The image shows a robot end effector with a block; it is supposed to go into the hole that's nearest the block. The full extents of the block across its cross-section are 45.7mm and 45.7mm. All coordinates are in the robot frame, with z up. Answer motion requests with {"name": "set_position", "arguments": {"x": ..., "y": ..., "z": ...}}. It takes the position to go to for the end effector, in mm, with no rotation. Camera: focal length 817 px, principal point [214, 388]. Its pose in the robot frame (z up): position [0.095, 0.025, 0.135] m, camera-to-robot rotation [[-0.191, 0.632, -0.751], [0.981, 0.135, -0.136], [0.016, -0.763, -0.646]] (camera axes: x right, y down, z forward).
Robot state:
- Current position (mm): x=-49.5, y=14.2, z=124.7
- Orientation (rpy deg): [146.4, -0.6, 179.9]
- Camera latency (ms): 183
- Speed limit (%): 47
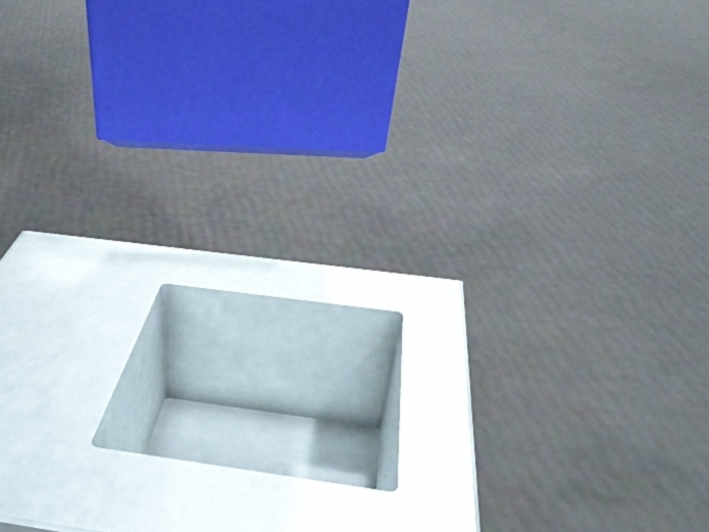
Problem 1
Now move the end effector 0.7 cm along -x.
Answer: {"name": "set_position", "arguments": {"x": -56.5, "y": 14.2, "z": 124.7}}
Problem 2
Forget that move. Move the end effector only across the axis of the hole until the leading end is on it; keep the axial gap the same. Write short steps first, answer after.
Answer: Now at x=-49.5, y=14.2, z=124.7
Move by x=32.2, y=9.8, z=0.0
x: -49.5 + 32.2 = -17.3
y: 14.2 + 9.8 = 24.0
z: 124.7 + 0.0 = 124.7
Final answer: {"name": "set_position", "arguments": {"x": -17.3, "y": 24.0, "z": 124.7}}
